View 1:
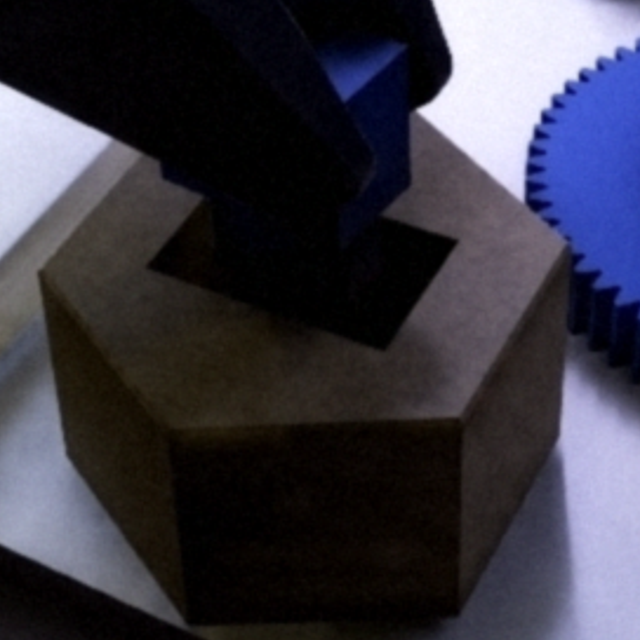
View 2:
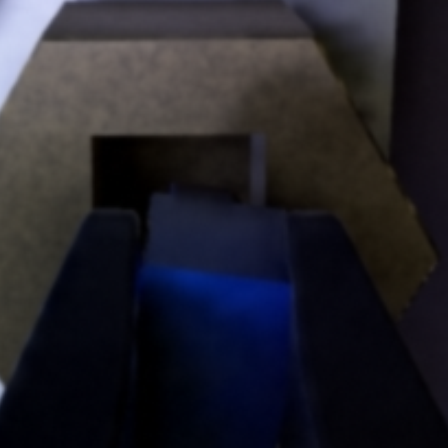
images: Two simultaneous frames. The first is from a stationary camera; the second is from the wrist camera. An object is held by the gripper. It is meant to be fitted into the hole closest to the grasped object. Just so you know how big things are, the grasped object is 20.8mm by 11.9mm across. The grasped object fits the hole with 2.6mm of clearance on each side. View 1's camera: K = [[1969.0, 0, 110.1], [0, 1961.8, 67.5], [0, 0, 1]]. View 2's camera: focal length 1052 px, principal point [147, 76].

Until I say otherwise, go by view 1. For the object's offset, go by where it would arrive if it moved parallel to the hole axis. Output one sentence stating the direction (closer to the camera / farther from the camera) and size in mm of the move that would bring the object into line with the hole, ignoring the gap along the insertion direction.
Move it 1.9 mm farther from the camera.
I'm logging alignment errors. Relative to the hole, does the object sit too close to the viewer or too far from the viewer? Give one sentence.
It sits too close to the viewer.
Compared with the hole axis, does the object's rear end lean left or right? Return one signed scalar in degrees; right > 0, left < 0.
-1
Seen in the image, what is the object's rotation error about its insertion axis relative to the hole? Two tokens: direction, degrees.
clockwise 8
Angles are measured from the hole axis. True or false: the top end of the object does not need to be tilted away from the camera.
True
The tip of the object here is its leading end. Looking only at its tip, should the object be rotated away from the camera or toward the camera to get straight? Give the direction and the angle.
Away from the camera, 2°
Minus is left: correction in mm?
1.1 mm
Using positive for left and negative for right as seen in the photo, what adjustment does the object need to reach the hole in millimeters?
-1.1 mm
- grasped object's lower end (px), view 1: [290, 262]
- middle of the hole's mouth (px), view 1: [301, 254]
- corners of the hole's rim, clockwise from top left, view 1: [228, 167], [459, 240], [384, 351], [145, 267]
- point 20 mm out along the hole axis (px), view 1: [294, 95]
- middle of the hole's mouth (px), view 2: [178, 259]
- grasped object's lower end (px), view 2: [200, 262]
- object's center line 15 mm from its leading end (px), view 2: [203, 333]
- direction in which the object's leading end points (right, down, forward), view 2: [0.04, -0.23, 0.97]
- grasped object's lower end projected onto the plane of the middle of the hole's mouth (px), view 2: [200, 260]
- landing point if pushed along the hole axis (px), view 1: [291, 267]
